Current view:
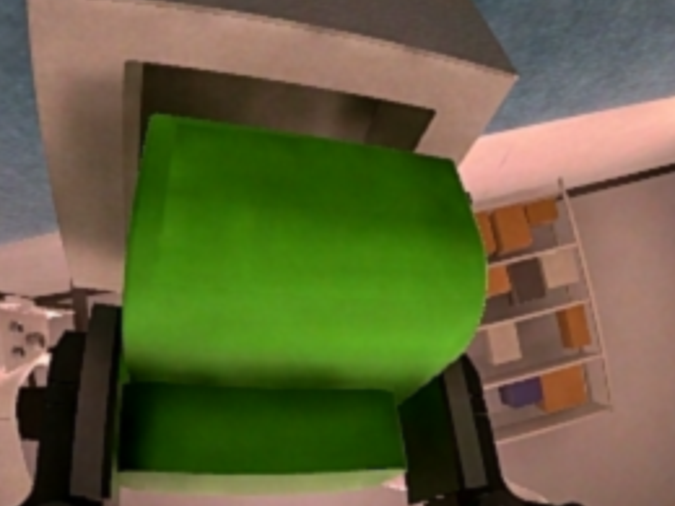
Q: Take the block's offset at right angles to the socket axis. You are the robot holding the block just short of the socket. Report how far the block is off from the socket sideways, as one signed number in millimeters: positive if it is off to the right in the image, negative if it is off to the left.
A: +4.4 mm
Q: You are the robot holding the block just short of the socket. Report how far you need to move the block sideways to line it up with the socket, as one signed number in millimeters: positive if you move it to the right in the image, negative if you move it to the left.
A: -4.4 mm
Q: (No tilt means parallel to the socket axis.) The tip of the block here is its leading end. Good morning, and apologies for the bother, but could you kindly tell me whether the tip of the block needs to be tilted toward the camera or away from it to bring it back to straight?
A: Toward
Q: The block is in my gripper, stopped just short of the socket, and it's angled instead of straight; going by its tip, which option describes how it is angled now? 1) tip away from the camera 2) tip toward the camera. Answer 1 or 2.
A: 1
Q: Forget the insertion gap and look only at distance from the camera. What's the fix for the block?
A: Move it toward the camera.
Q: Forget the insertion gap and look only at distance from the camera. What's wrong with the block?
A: Too far from the camera.
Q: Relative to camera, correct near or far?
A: Near
